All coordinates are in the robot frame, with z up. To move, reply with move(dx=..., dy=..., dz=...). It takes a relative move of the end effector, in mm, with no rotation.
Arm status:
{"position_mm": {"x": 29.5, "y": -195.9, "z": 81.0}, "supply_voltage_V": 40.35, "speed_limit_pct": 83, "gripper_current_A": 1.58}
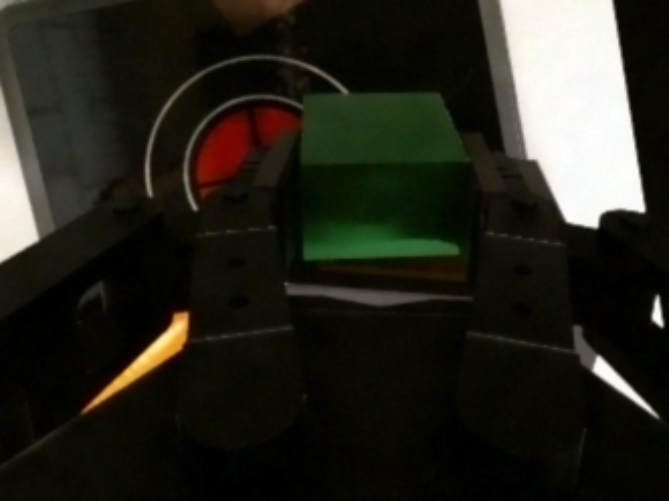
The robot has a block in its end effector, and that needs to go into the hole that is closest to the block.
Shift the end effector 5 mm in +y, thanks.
move(dx=0.0, dy=5.0, dz=0.0)
